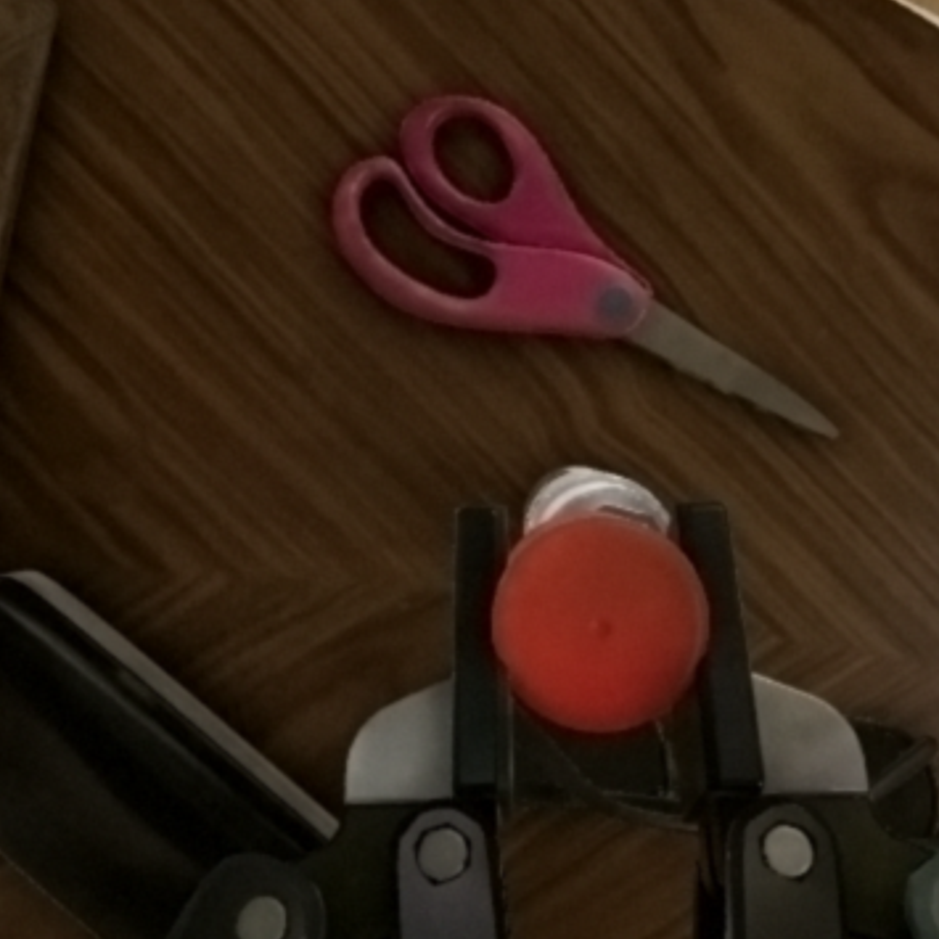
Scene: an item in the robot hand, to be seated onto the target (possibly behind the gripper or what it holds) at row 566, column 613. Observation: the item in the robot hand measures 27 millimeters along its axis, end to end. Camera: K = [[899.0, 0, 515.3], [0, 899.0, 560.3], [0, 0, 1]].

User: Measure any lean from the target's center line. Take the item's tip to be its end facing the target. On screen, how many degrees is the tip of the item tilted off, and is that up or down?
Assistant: 2.7°, down
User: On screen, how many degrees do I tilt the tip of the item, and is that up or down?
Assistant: 2.7°, up
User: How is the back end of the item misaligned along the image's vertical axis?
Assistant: Tilted up
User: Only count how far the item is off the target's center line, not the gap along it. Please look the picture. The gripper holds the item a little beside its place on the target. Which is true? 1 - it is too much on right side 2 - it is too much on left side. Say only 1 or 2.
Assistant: 2
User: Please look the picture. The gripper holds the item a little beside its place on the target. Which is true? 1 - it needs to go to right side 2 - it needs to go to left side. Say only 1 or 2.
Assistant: 1
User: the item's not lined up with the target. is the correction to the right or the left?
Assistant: to the right
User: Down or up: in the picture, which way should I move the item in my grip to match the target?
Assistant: up
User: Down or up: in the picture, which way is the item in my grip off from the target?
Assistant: down
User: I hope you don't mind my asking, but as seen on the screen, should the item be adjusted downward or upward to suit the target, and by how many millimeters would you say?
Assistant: Upward, 4.6 mm
